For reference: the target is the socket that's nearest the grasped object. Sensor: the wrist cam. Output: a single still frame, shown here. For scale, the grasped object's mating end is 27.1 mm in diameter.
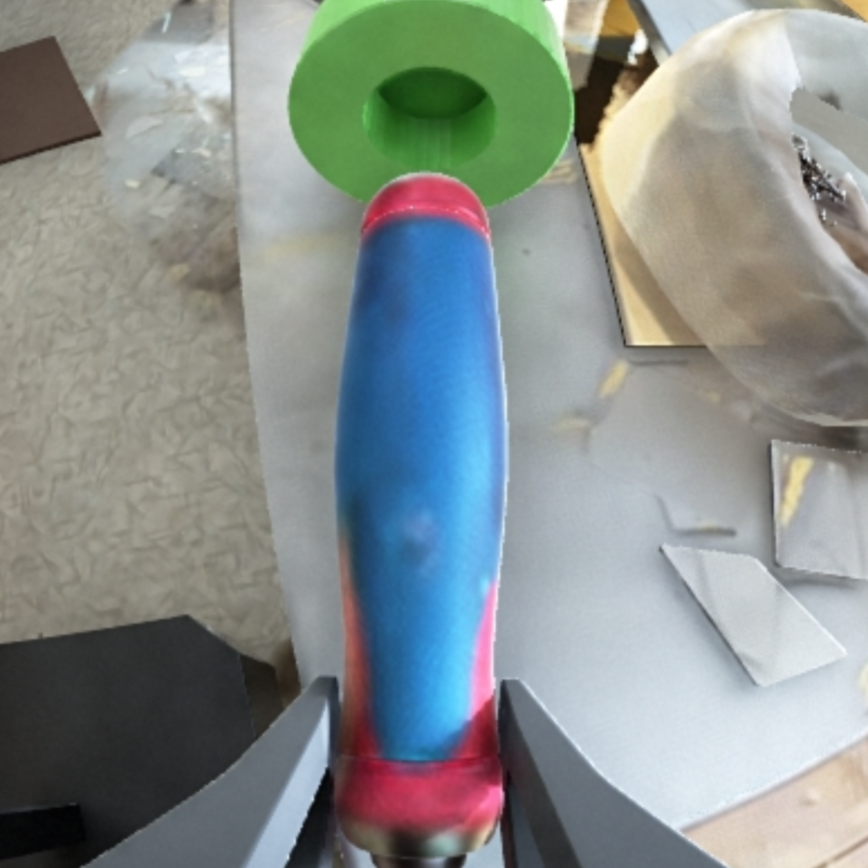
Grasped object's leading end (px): (426, 203)
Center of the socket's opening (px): (430, 121)
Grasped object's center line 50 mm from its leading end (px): (421, 427)
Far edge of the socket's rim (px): (427, 169)
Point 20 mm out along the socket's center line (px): (426, 176)
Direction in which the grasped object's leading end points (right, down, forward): [0.00, -0.92, 0.40]
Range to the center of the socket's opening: 16.4 cm
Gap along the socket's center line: 29.9 mm
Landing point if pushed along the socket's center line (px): (431, 115)

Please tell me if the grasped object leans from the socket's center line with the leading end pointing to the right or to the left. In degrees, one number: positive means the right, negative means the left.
-1

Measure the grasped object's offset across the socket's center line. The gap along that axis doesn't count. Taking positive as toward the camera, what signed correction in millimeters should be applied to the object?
-1.7 mm

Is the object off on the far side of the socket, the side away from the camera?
No

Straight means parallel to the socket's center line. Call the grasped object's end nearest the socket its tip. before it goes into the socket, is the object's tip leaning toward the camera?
yes
